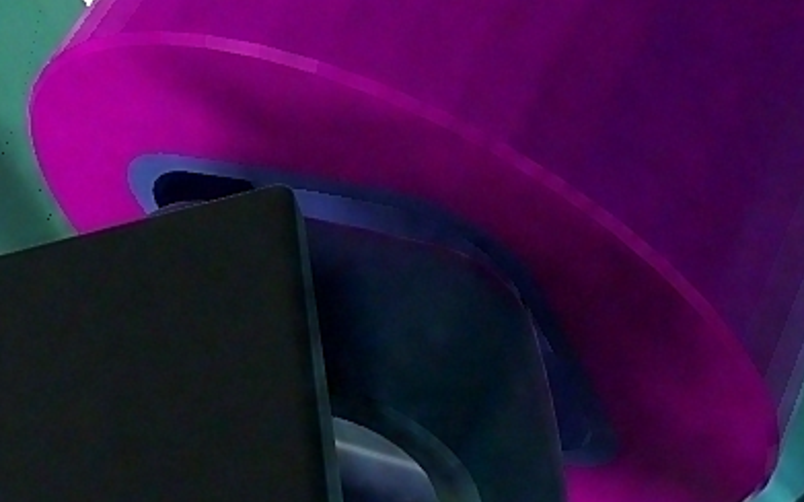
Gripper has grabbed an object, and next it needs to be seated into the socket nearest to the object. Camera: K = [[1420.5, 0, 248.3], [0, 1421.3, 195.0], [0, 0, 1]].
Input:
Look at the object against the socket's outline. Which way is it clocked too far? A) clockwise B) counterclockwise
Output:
A
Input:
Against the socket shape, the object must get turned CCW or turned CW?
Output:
CCW
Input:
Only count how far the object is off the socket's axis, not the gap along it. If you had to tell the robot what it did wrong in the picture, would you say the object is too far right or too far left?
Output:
I'd say it's too far right.
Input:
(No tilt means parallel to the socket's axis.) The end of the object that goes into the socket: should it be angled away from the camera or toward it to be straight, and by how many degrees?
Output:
Toward the camera, 9°
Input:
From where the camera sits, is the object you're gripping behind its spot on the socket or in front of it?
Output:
In front
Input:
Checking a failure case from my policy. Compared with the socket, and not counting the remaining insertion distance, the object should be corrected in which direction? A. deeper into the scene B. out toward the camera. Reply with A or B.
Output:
A
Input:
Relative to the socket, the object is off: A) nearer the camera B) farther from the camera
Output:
A
